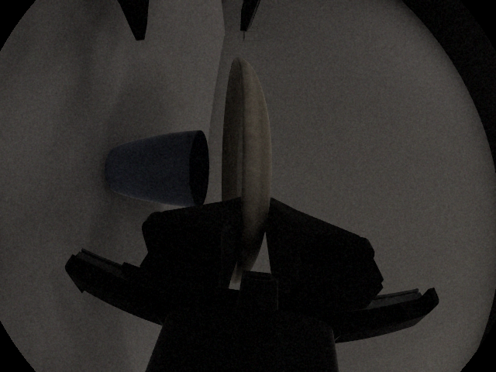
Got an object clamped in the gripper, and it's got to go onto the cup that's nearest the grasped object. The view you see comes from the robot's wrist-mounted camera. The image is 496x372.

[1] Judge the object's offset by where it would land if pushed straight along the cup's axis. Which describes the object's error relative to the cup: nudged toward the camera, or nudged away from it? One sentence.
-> It's nudged toward the camera.
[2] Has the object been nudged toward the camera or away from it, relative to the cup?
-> Toward it
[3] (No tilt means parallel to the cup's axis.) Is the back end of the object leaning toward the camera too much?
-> No
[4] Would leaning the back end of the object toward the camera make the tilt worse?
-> No
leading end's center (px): (226,169)
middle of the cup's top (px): (200,169)
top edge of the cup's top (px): (202,130)
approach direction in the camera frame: [-1.00, -0.03, 0.01]
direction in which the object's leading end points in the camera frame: [-0.98, 0.00, -0.18]
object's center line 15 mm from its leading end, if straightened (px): (242,169)
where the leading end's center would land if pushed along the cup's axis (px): (197,168)
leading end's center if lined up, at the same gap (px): (228,169)
